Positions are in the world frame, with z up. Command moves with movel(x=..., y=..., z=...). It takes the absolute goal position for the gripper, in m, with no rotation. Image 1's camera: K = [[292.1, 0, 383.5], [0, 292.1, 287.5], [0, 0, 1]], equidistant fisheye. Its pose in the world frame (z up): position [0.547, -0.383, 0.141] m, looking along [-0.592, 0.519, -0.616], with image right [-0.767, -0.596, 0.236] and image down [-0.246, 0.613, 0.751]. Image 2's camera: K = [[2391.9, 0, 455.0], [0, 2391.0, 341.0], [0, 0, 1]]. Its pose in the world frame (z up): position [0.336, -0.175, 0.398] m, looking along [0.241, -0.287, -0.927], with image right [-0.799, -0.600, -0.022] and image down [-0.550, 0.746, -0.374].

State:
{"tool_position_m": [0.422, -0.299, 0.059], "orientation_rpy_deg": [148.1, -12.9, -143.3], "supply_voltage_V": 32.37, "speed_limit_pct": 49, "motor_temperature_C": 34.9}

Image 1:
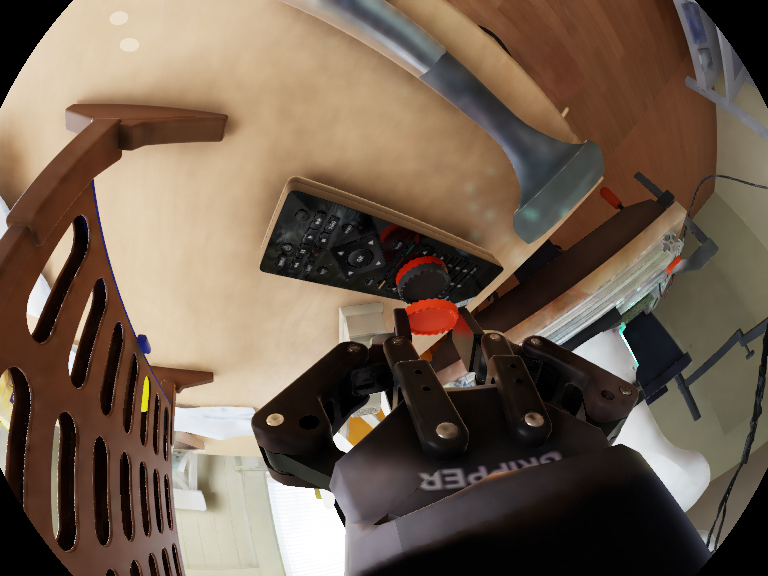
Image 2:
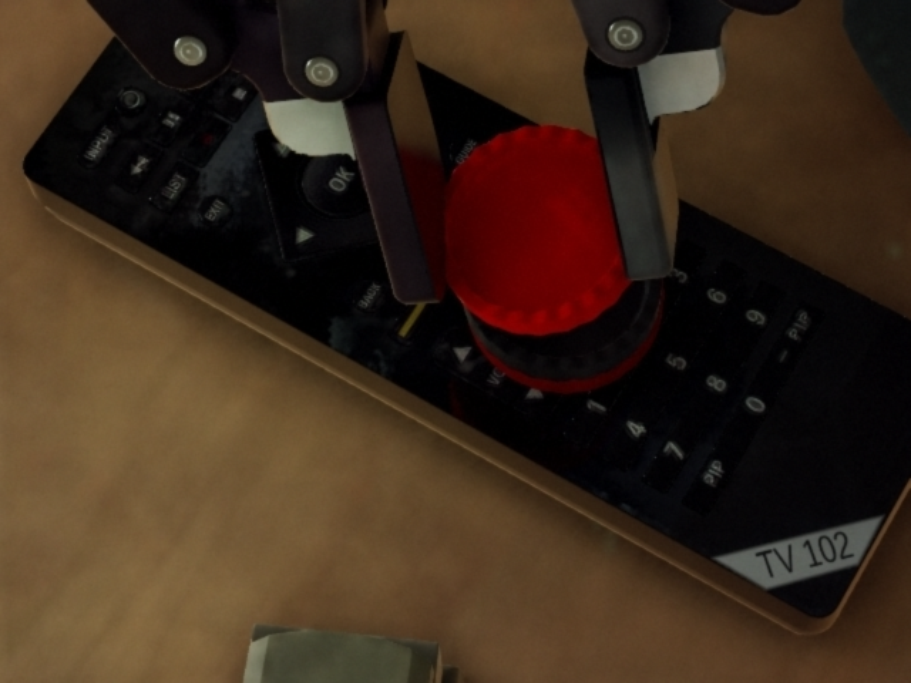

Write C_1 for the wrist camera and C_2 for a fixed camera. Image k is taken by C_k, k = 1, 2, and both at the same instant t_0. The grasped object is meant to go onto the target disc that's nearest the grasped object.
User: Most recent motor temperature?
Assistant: 34.9 C
